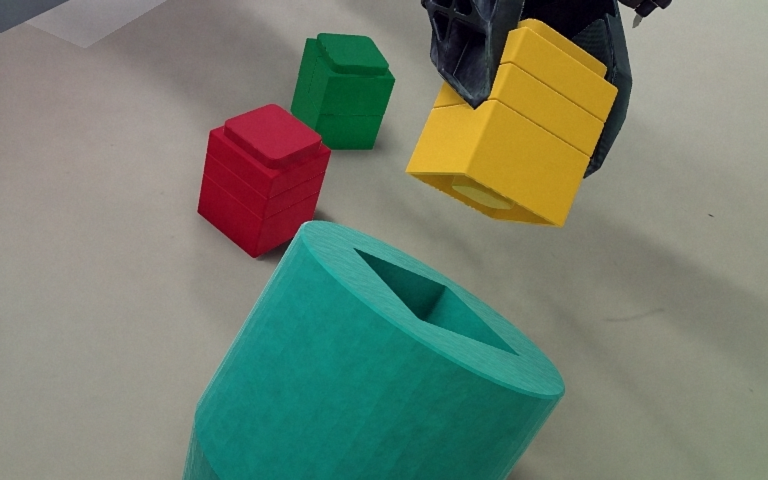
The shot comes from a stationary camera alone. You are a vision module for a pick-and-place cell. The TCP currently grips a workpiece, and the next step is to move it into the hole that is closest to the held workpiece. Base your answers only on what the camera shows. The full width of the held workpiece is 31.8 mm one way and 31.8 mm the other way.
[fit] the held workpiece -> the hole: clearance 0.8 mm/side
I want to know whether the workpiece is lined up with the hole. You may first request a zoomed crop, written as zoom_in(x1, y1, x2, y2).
zoom_in(190, 0, 660, 470)
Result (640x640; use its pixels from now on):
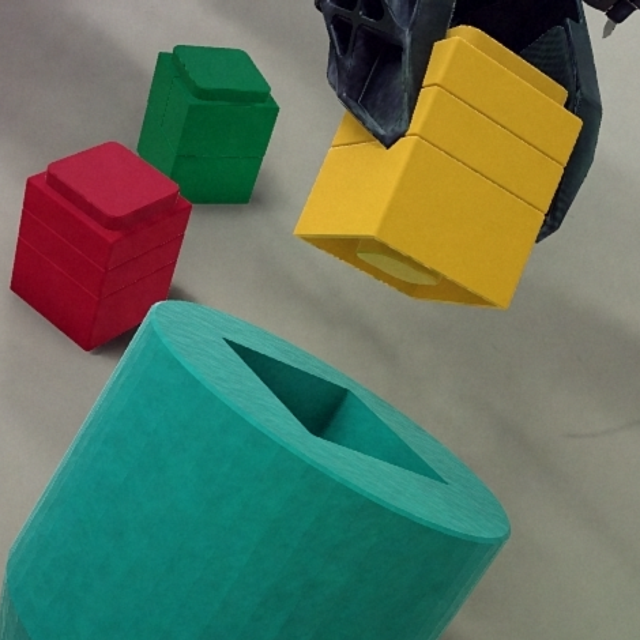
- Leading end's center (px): (395, 270)
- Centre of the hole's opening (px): (333, 409)
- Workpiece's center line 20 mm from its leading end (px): (435, 175)
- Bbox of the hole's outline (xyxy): [220, 335, 450, 486]
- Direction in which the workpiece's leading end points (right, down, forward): [-0.39, 0.91, -0.09]
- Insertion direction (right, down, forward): [-0.51, 0.84, 0.18]
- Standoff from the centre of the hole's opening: 24.3 mm
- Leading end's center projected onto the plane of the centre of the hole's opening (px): (328, 377)
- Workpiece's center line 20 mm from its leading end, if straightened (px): (453, 179)
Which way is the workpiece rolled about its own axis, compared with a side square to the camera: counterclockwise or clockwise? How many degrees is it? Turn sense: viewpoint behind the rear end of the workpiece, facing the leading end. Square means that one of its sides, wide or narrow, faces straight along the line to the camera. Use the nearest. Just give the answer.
Counterclockwise, 30°
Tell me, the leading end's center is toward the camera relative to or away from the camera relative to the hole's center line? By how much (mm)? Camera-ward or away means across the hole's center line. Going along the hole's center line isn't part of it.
Away, 22.6 mm
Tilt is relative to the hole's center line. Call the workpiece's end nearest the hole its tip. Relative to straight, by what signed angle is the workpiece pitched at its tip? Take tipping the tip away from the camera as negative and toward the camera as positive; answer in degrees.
+15°
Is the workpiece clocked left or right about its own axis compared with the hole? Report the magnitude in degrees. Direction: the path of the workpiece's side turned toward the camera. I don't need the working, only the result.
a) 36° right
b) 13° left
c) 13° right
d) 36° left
b
